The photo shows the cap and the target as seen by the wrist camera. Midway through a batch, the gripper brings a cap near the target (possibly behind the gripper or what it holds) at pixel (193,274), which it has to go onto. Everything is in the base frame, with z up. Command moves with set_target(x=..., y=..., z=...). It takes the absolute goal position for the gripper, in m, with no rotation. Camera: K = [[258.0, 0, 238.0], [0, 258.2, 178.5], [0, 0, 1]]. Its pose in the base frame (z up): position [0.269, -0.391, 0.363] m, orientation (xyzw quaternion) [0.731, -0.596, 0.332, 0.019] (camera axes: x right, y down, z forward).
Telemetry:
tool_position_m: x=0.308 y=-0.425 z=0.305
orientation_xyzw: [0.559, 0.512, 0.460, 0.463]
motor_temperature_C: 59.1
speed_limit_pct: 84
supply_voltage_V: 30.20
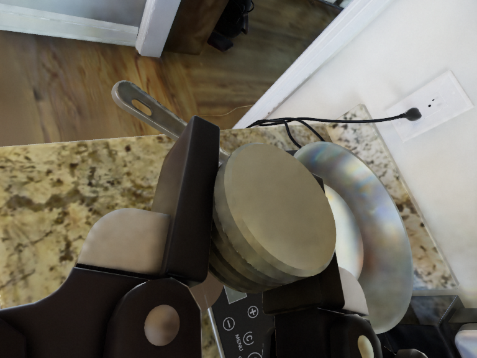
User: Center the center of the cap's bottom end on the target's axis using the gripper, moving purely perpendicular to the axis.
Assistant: set_target(x=0.300, y=-0.426, z=0.305)
